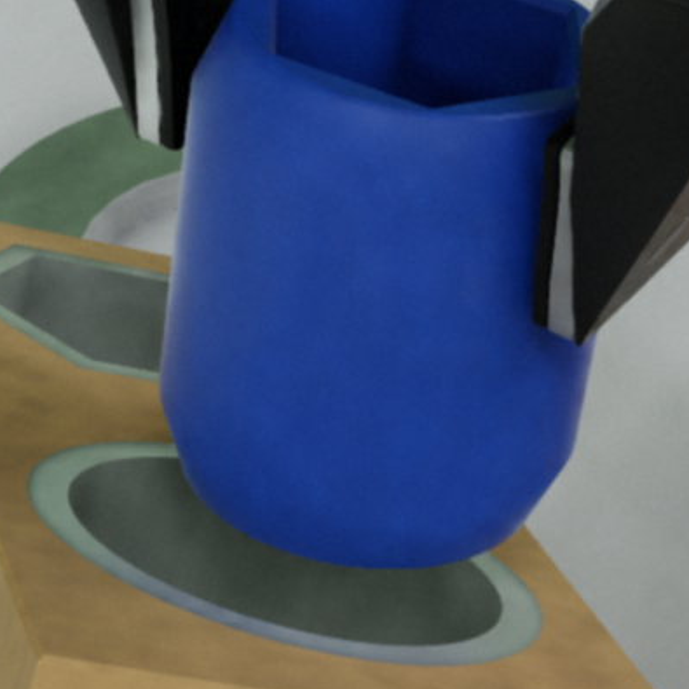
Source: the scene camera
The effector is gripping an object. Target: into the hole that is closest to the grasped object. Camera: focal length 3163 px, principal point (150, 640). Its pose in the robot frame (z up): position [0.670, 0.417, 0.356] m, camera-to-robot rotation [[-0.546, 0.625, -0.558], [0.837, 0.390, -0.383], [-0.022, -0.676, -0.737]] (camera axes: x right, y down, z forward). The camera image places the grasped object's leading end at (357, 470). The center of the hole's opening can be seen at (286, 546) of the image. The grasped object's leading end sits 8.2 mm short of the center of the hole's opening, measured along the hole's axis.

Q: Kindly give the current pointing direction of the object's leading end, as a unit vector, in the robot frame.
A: [0.23, 0.02, -0.97]

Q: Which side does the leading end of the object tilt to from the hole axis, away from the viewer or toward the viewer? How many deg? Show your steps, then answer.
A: If it were straight, the object would be seen about 73° from end-on
It's seen about 58° from end-on
Its back end leans 73 - 58 = 15° toward the viewer, so its leading end points away from the viewer
Final answer: away, 15 deg

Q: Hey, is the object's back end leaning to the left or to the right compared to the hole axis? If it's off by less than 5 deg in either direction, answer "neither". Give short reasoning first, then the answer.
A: Leading end at (357, 470)
30 mm back along its center line: (398, 203)
If it were straight, that would be at (443, 185)
The difference has a component of 38.1 px to the left
At about 10.46 px/mm, that's 38.1 / 10.46 = 3.6 mm
Its back end leans asin(3.6 / 30) = 7° that way, so its leading end points to the right
Final answer: left

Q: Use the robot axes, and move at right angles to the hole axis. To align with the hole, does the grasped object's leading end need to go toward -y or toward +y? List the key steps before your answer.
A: Move to the right ≈ -4.6 mm, along [-0.32, 0.93, -0.18]
Move away from the viewer ≈ -5.1 mm, along [-0.81, -0.37, -0.46]
y: -4.6 × 0.93 + -5.1 × -0.37 = -2.4 mm
Final answer: -y

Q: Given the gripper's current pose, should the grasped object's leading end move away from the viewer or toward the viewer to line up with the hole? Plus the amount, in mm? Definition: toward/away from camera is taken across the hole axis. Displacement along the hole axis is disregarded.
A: toward, 5.1 mm

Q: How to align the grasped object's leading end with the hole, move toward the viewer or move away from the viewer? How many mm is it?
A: toward, 5.1 mm

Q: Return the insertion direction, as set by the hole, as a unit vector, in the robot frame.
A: [0.50, 0.00, -0.87]

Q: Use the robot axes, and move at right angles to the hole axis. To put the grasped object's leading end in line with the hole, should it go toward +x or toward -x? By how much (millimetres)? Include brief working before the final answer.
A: Move to the right ≈ -4.6 mm, along [-0.32, 0.93, -0.18]
Move away from the viewer ≈ -5.1 mm, along [-0.81, -0.37, -0.46]
x: -4.6 × -0.32 + -5.1 × -0.81 = 5.6 mm
Final answer: +x, 5.6 mm

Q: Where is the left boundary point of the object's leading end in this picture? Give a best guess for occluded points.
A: (178, 436)

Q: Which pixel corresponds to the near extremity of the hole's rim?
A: (262, 620)

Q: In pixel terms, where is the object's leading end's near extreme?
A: (335, 569)

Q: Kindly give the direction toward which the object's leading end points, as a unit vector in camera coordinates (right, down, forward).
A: [-0.09, 0.81, 0.58]

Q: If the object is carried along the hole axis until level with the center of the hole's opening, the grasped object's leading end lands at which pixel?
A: (335, 544)
